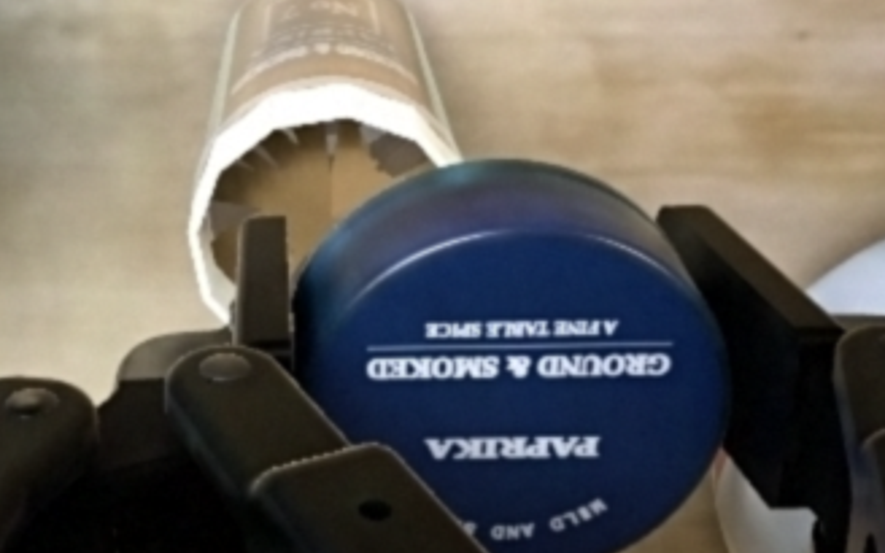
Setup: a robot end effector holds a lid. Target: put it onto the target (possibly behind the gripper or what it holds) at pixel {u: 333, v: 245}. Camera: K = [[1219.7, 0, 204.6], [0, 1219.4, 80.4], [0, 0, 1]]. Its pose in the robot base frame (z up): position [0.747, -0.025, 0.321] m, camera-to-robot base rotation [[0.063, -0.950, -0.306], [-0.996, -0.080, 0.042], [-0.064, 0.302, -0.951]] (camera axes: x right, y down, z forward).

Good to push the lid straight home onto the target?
Not yet. Swing the lid's back end 5 degrees nearer to the camera, pivoting on its leading end. Move the lid 18.5 mm to the left. Then guide it straight on.
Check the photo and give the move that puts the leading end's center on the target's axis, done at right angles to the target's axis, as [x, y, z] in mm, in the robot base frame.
[-4.9, 17.9, 0.0]
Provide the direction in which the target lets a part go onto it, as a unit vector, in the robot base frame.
[0.00, 0.00, -1.00]
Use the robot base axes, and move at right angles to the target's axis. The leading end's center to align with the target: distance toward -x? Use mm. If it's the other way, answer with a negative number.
4.9
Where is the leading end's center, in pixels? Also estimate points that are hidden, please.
x=486, y=340
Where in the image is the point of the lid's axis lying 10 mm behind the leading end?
x=502, y=387
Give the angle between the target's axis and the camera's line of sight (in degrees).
25
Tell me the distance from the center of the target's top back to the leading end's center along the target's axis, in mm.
34.9
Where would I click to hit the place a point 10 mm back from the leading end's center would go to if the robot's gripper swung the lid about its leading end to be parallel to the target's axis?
x=499, y=382
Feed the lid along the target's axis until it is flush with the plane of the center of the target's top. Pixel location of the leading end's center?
x=451, y=226
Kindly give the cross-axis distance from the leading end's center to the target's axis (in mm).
18.5
